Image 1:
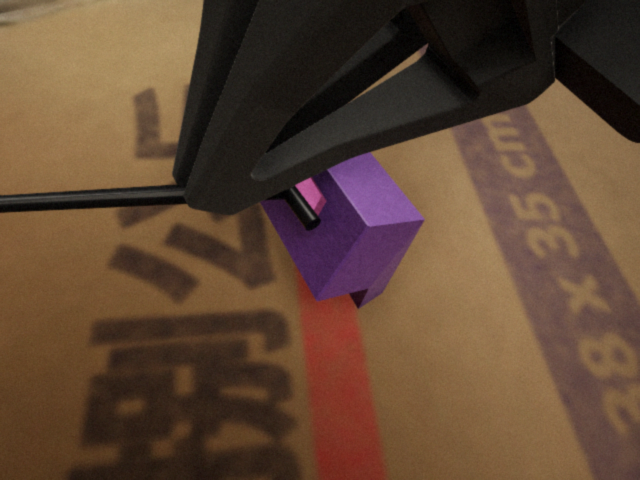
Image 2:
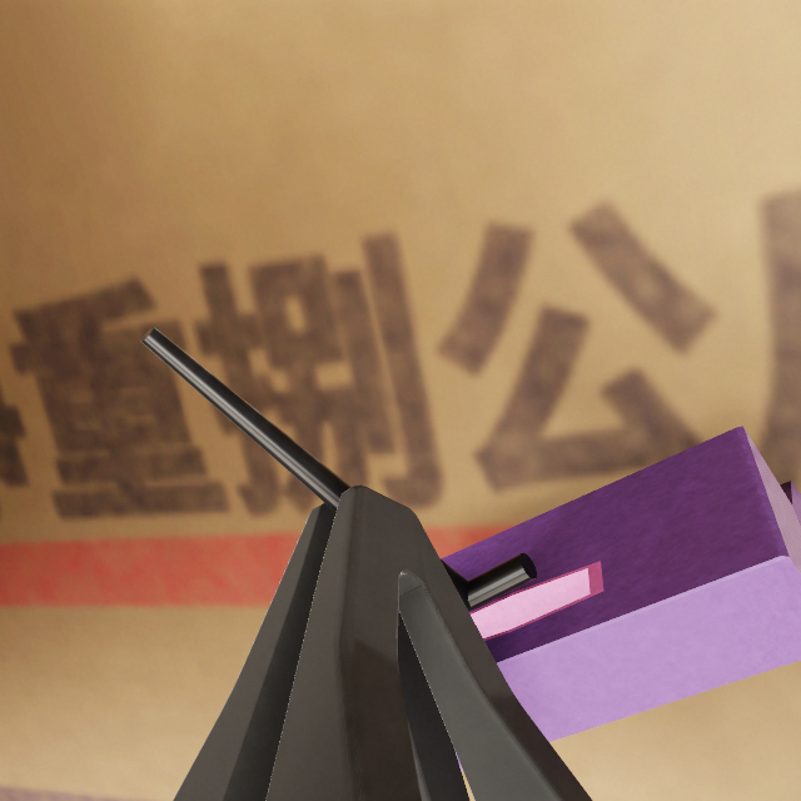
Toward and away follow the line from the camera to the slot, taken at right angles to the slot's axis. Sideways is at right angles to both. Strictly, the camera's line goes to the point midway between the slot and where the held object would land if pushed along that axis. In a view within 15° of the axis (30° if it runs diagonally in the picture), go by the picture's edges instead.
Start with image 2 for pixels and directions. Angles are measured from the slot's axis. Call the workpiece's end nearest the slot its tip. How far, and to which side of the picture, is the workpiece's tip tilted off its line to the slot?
7° to the right

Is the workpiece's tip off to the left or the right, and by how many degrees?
The right, 7°

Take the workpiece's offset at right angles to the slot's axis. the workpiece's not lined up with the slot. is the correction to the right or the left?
to the right

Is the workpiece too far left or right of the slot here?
left

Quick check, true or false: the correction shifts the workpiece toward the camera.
True

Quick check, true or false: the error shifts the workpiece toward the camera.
False
